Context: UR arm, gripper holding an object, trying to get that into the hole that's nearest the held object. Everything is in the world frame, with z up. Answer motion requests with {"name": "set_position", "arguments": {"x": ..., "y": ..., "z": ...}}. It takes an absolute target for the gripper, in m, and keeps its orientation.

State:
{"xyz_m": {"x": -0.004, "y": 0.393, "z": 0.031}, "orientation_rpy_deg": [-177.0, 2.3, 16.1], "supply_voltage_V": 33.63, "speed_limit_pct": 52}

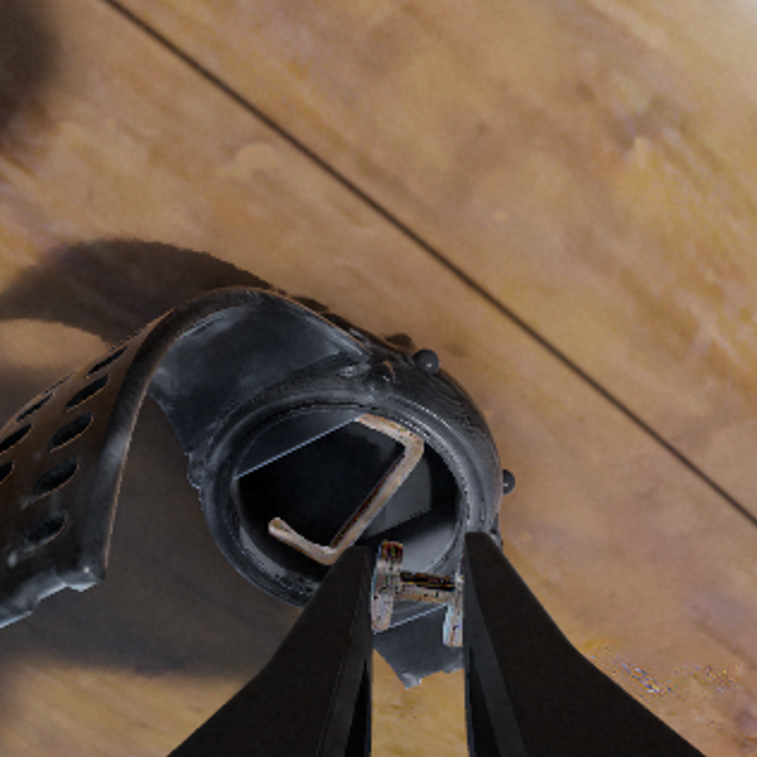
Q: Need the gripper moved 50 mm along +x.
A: {"name": "set_position", "arguments": {"x": 0.046, "y": 0.393, "z": 0.031}}
